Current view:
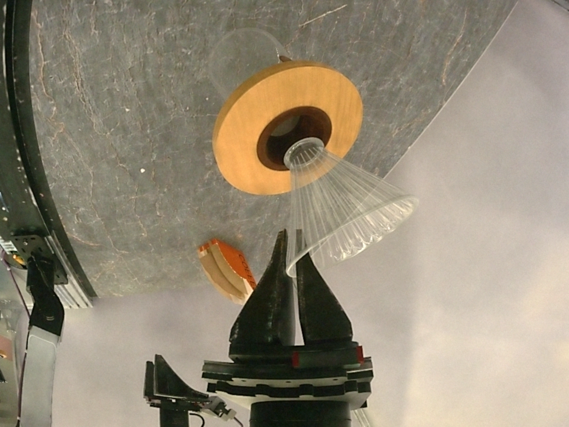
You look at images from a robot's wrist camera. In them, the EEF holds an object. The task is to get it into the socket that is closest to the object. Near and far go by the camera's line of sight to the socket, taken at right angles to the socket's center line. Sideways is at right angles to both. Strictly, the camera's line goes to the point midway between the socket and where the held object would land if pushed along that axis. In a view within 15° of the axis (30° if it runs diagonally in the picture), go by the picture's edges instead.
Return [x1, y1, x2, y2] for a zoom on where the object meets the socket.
[230, 60, 410, 240]
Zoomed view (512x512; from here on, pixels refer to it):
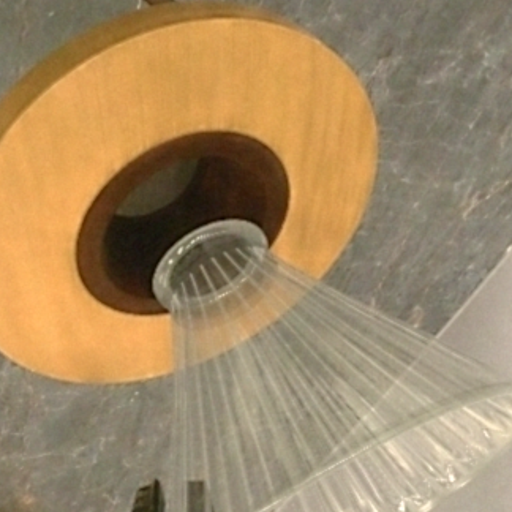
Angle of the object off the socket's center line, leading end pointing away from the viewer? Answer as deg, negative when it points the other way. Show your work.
Leading end at [209, 264]
50 mm back along its center line: [298, 413]
If it were straight, that would be at [300, 404]
The difference has a component of 7.3 px away from the viewer
At about 1.85 px/mm, that's 7.3 / 1.85 = 3.9 mm
Its rear end leans asin(3.9 / 50) = 4° that way, so its leading end points toward the viewer
=> -4
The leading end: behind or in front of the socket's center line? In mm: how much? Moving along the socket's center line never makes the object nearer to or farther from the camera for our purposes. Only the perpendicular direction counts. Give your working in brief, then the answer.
Leading end at [209, 264], socket at [188, 231]
Gap along the axis ≈ 4.3 mm
Pushed straight in, it lands at [202, 254]
Its miss has a component of 27.0 px away from the viewer
Scale that way ≈ 2.47 px/mm
Offset = 27.0 / 2.47 = 10.9 mm
=> 10.9 mm behind
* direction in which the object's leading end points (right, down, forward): [-0.39, -0.82, 0.42]
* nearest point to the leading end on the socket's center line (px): [194, 241]
